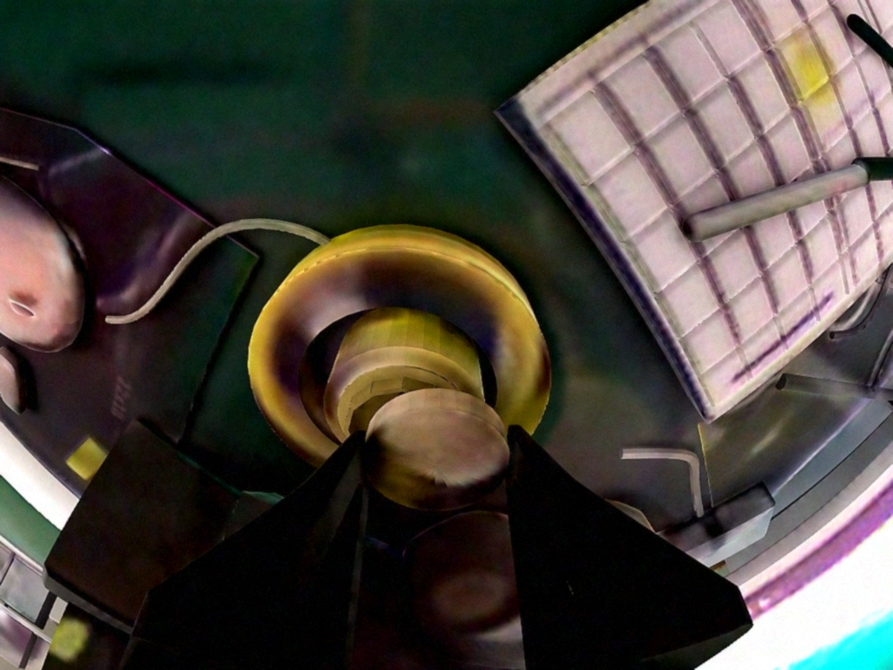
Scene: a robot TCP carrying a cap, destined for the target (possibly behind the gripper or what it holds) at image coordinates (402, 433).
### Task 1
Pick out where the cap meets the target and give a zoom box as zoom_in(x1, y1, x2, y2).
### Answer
zoom_in(220, 200, 570, 550)
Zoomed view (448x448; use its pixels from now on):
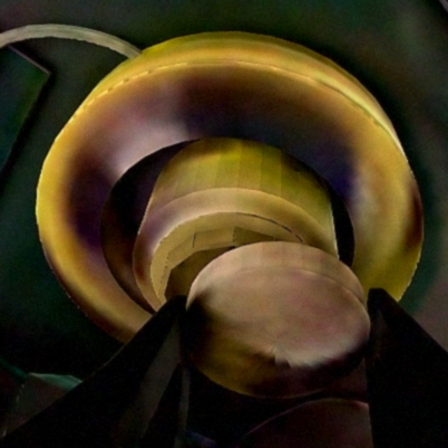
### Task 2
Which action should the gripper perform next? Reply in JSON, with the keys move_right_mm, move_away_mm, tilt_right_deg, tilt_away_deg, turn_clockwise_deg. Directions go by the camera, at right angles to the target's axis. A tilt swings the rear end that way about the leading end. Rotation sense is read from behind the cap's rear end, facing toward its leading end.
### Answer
{"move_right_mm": -10.0, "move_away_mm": 0.0, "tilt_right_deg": 0, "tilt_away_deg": 3, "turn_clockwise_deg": 0}
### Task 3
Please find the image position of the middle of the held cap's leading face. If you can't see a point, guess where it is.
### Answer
(276,314)
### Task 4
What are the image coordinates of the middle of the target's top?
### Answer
(233,299)
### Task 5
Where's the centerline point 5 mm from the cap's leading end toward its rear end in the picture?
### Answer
(276,329)
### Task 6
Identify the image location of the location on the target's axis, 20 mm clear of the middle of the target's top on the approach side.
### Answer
(227,368)
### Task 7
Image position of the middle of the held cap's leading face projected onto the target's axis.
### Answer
(231,311)
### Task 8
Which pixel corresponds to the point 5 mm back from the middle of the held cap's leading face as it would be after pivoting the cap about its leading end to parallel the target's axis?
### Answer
(276,330)
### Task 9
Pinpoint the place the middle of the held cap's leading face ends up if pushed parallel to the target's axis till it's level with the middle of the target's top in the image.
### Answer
(276,301)
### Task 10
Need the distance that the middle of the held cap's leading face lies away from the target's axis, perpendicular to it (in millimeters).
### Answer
10.0 mm
